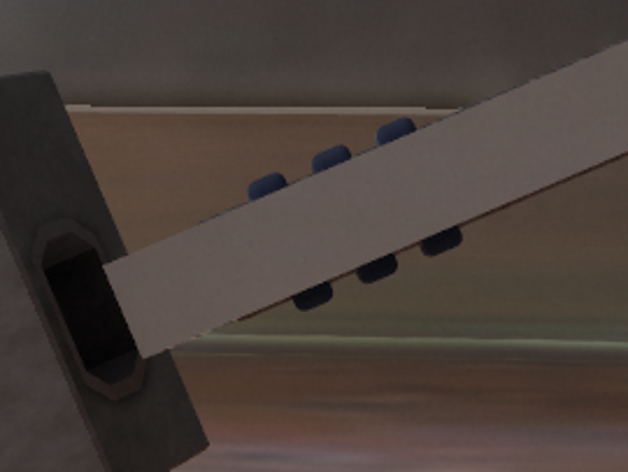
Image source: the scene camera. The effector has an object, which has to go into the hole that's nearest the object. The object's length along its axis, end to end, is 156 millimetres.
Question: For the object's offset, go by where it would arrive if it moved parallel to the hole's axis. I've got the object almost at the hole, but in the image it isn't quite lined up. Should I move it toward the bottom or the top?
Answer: top
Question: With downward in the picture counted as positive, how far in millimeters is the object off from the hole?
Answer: +2 mm
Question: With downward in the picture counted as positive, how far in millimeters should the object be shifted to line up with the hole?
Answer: -2 mm
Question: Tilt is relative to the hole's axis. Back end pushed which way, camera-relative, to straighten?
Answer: Toward the camera.
